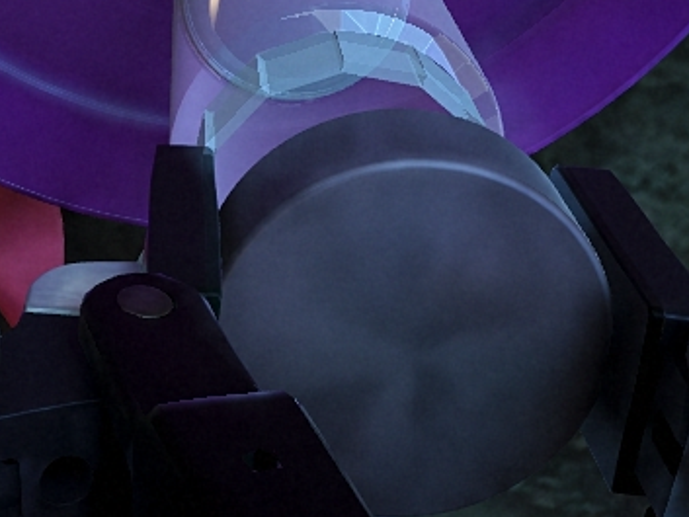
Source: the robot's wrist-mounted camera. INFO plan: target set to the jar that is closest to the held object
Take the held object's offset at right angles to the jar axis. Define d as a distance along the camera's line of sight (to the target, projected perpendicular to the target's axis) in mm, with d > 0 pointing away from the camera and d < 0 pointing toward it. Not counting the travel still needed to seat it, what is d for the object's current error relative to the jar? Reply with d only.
6

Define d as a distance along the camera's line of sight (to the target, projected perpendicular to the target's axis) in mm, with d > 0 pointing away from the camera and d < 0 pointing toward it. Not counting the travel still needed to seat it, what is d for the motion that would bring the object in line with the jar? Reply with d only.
-6

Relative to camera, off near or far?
Far

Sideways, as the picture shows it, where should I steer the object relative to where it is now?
Further left

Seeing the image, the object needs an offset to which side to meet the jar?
The left

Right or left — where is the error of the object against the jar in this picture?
Right
